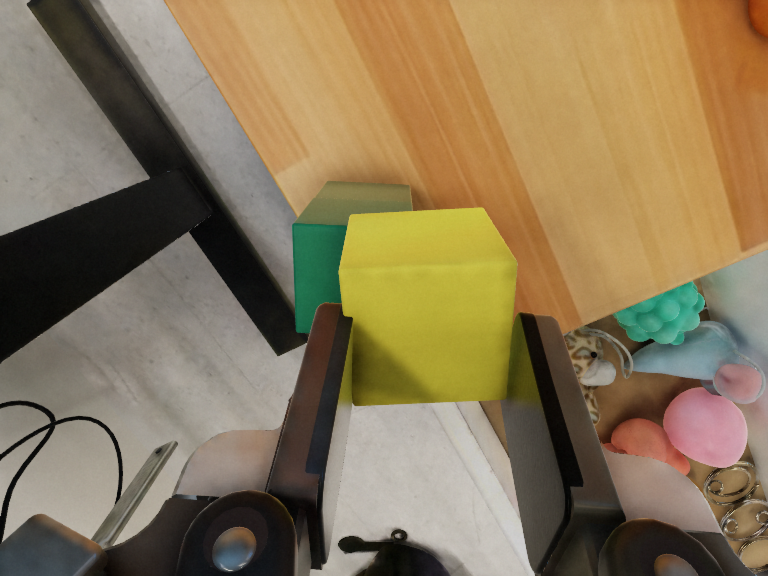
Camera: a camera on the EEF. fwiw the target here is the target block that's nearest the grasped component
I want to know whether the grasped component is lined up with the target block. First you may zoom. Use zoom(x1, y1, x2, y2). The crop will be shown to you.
zoom(210, 90, 630, 510)
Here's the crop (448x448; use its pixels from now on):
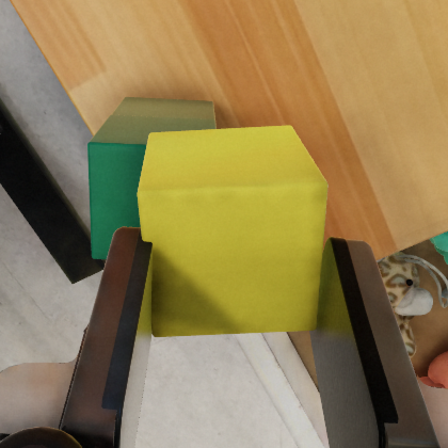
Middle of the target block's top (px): [151, 207]
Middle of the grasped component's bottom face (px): [221, 192]
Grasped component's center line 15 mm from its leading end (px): [226, 225]
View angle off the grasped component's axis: 25°
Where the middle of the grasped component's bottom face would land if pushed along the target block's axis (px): [220, 185]
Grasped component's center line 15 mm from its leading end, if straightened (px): [224, 220]
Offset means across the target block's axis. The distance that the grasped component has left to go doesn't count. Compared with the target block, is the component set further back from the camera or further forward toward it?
Further forward
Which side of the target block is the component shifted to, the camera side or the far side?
The camera side, 6.6 mm.
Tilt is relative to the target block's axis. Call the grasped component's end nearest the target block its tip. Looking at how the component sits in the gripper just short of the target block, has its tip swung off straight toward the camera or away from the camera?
Its tip has swung 4° toward the camera.
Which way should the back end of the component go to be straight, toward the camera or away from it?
Toward the camera, by 4°.
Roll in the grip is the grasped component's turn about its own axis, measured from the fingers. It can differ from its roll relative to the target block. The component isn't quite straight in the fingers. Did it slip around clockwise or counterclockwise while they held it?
It slipped around counterclockwise, 6 degrees.
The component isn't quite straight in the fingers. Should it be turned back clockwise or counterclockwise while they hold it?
It should be turned back clockwise, 6 degrees.
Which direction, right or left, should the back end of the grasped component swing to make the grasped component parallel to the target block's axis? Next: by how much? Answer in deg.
2° left
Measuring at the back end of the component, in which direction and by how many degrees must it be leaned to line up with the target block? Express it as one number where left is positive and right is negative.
+2°
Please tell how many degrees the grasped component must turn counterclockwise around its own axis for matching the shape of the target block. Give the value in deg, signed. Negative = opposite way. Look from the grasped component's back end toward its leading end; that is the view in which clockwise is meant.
-5
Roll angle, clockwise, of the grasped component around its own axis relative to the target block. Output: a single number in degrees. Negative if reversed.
-5
